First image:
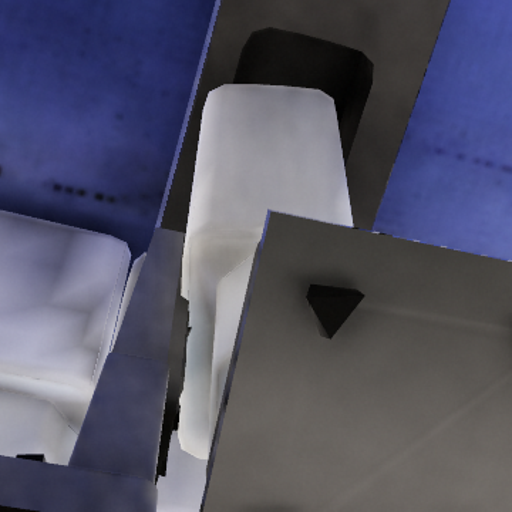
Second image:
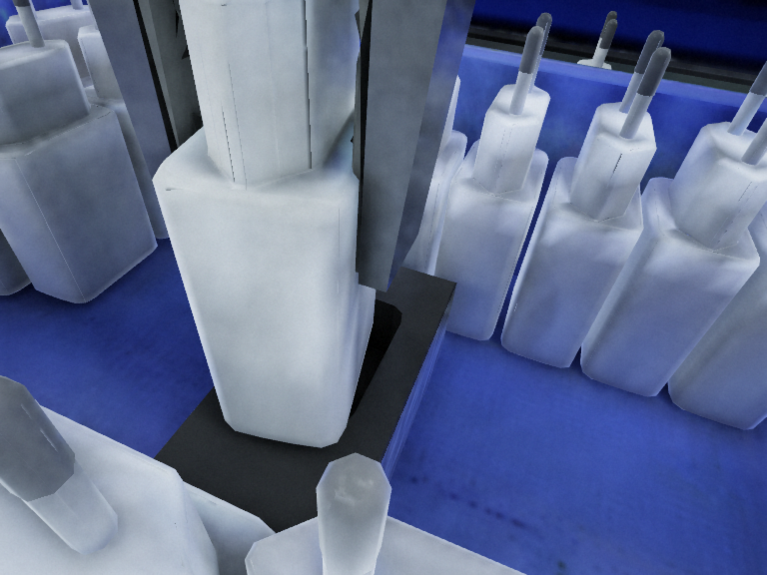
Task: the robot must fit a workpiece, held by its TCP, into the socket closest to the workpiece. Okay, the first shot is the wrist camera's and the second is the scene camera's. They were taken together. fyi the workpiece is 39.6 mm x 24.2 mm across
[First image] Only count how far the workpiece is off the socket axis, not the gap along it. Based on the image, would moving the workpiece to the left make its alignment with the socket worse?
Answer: Yes
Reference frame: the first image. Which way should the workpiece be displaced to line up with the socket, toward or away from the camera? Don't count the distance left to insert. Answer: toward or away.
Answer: toward
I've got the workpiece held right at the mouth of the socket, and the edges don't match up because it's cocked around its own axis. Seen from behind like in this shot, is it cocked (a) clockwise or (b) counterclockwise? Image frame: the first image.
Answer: b
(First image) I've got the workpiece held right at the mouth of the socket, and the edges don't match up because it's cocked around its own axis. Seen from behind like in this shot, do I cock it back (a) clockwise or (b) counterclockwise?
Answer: a
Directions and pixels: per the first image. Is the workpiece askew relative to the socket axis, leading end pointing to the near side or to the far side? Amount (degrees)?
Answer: near side, 1.1°
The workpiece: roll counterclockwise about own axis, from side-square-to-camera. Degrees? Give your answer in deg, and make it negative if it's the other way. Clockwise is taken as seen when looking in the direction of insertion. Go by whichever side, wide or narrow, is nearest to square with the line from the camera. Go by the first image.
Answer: -3.3
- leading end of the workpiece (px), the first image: (265, 181)
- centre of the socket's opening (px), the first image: (286, 136)
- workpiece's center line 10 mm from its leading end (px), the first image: (265, 206)
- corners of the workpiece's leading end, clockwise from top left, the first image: (204, 79), (339, 86), (321, 274), (196, 270)
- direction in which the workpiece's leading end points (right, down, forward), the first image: [-0.09, -0.38, 0.92]
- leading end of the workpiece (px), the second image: (307, 362)
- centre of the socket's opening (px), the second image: (331, 346)
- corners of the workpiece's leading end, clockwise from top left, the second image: (284, 294), (376, 310), (339, 455), (216, 431)
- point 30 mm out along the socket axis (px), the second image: (331, 245)
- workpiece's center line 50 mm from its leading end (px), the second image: (293, 153)
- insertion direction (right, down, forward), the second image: [-0.07, 0.75, 0.66]
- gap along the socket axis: 2.8 mm
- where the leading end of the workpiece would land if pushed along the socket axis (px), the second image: (308, 370)
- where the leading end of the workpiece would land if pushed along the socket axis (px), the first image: (265, 174)
